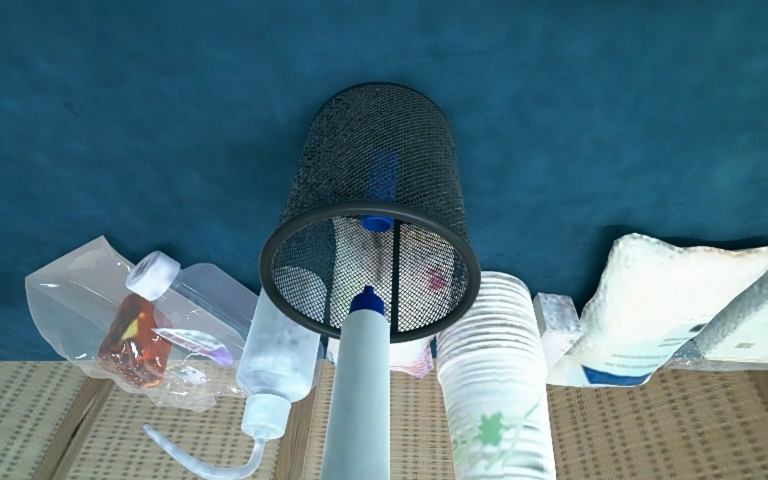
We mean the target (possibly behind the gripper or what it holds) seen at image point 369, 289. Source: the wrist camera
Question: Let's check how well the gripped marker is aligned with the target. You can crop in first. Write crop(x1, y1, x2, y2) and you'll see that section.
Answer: crop(180, 130, 520, 470)
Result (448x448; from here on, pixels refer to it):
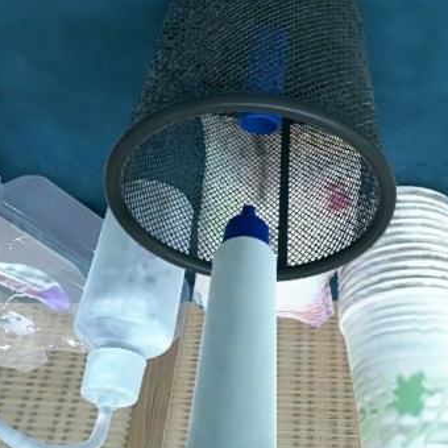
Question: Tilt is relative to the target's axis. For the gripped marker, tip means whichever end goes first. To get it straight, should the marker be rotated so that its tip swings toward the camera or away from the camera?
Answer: Toward the camera
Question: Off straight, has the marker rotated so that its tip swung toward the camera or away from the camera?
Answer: Away from the camera
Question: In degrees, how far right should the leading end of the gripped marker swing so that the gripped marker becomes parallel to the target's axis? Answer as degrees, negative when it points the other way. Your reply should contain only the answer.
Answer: 1
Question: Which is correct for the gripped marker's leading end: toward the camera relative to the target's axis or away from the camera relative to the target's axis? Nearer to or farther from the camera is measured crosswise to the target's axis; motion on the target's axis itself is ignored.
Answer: toward
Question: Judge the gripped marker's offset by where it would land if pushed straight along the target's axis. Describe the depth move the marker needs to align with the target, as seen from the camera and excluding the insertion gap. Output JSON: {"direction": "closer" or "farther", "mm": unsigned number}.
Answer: {"direction": "farther", "mm": 4.5}
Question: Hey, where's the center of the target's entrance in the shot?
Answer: (249, 209)
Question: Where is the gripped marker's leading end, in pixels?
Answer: (248, 209)
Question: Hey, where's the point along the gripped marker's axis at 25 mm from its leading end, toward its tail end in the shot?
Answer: (244, 265)
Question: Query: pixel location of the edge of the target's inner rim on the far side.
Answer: (243, 278)
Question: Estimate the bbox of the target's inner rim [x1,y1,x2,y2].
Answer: [115, 113, 382, 279]
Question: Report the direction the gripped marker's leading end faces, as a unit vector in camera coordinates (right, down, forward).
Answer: [0.01, -0.49, 0.87]
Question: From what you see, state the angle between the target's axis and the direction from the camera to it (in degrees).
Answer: 53 deg
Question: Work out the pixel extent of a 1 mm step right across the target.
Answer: 3.2
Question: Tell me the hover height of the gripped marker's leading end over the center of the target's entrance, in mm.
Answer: 3.2 mm
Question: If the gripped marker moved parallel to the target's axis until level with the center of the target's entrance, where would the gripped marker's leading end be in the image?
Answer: (249, 200)
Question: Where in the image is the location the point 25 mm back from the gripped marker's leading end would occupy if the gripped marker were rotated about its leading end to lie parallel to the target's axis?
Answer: (242, 283)
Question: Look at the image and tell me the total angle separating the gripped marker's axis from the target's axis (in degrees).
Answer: 17 deg
